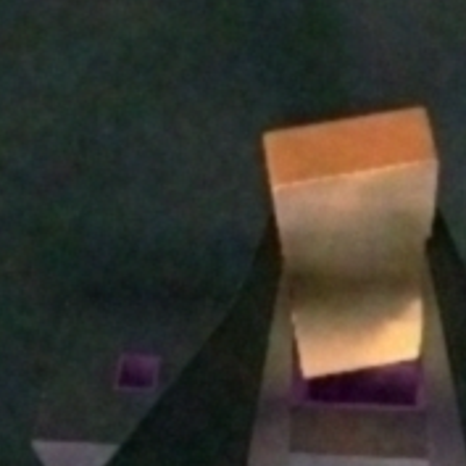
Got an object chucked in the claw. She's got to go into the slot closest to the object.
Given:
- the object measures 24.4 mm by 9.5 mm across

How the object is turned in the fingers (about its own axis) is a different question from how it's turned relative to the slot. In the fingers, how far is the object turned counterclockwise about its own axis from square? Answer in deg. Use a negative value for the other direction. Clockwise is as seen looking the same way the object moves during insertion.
10
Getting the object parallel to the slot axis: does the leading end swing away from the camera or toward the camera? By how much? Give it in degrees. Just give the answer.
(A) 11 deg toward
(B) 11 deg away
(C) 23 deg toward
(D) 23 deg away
A
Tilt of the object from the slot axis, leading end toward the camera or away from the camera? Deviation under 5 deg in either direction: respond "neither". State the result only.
away
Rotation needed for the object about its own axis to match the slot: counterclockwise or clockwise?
clockwise
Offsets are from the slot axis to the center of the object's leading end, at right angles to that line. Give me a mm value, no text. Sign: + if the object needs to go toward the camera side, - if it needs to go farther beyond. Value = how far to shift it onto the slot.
-3
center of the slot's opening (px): (360, 382)
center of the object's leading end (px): (357, 347)
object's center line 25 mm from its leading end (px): (355, 295)
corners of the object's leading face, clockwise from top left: (296, 337), (409, 317), (418, 358), (303, 378)
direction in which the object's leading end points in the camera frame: [0.00, 0.34, 0.94]
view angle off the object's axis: 23 deg
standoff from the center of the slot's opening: 19 mm
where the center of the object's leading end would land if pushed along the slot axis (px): (359, 394)
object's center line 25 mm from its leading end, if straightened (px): (353, 274)
